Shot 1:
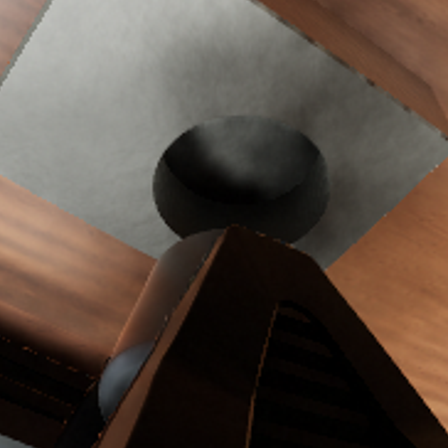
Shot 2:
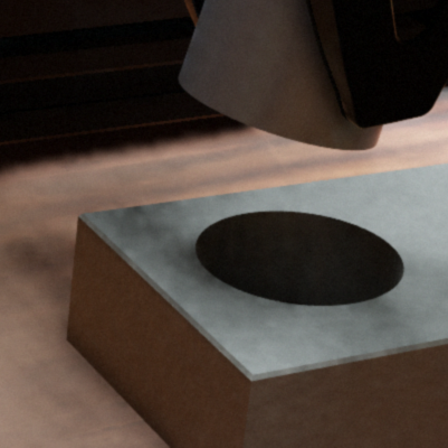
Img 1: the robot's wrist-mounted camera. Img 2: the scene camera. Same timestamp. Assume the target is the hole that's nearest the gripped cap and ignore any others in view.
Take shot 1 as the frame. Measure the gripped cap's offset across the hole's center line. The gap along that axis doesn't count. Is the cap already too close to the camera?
No

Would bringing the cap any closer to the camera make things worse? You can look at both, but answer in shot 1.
No

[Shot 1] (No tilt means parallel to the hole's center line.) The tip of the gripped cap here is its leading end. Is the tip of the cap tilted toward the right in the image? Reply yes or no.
yes

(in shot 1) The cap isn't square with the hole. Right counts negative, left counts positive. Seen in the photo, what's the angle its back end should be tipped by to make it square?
-12°

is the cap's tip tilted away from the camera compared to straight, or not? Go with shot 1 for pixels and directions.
yes

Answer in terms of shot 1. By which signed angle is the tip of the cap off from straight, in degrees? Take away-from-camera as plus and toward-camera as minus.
+8°

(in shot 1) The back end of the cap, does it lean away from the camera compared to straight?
No
